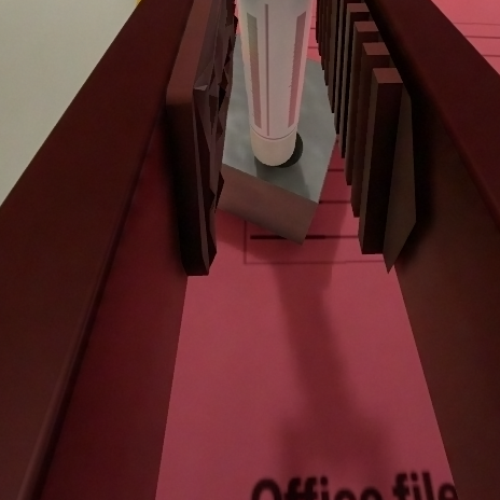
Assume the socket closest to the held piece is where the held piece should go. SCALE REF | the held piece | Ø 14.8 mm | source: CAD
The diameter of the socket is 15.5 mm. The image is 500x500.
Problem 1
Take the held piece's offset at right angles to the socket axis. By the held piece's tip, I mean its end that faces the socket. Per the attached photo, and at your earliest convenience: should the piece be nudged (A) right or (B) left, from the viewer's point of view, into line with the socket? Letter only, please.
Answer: A
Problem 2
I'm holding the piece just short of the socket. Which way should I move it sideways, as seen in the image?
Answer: Right.
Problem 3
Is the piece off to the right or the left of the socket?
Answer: It's off to the left.
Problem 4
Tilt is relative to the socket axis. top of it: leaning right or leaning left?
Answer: left
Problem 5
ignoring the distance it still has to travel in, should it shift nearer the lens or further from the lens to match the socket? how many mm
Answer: further from the lens, 2.2 mm
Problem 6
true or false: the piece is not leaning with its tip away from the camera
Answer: false
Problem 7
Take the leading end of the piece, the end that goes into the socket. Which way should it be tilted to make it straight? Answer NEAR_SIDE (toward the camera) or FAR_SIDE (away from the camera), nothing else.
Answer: NEAR_SIDE
